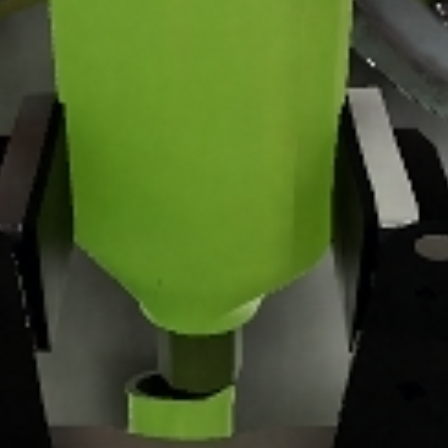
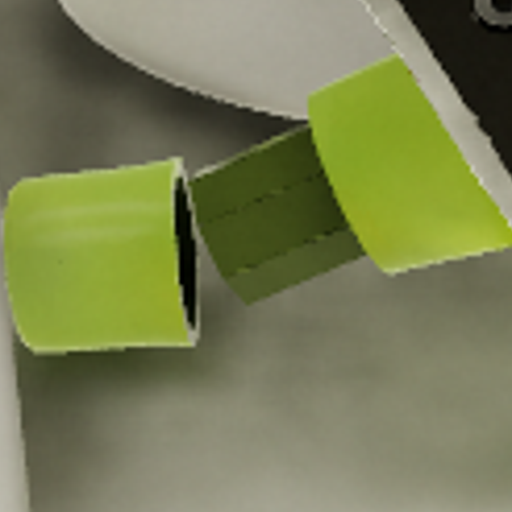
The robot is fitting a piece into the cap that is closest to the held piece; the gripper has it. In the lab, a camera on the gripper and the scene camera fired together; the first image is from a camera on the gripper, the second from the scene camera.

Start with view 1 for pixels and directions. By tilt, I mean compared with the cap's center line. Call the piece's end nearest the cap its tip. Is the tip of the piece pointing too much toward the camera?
No
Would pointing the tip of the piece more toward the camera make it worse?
No
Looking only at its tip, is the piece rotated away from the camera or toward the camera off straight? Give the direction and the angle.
Away from the camera, 20.5°
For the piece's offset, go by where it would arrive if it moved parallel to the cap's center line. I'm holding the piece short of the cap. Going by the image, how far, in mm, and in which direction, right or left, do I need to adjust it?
3.5 mm, left
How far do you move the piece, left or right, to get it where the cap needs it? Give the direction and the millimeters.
3.5 mm left
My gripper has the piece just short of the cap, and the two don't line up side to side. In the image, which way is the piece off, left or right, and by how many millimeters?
Right, 3.5 mm
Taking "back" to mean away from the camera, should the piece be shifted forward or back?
back
